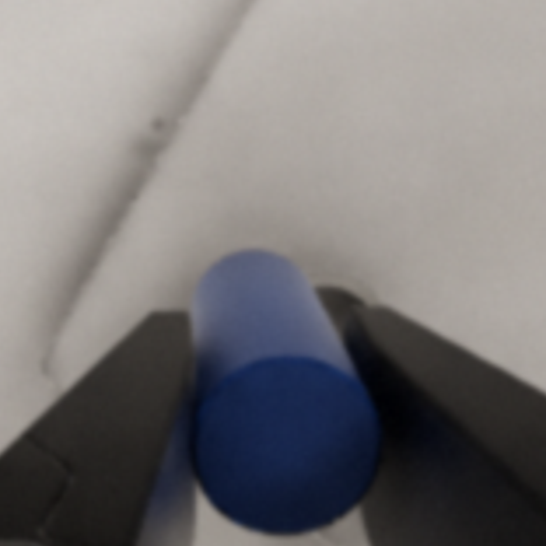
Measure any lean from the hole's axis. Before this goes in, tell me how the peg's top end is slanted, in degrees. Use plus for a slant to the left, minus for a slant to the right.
-5°
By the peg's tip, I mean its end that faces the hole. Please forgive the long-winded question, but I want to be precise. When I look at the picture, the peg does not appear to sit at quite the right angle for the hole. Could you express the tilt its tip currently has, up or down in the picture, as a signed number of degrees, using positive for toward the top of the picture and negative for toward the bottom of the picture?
+20°
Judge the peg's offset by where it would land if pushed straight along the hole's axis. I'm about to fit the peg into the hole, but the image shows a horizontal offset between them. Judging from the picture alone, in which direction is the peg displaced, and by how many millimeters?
Left, 9.4 mm.
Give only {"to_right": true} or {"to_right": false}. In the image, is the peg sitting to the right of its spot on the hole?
{"to_right": false}
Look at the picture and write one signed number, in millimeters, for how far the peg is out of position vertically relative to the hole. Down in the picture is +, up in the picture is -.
-2.7 mm
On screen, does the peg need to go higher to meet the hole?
No
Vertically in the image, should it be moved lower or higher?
Lower
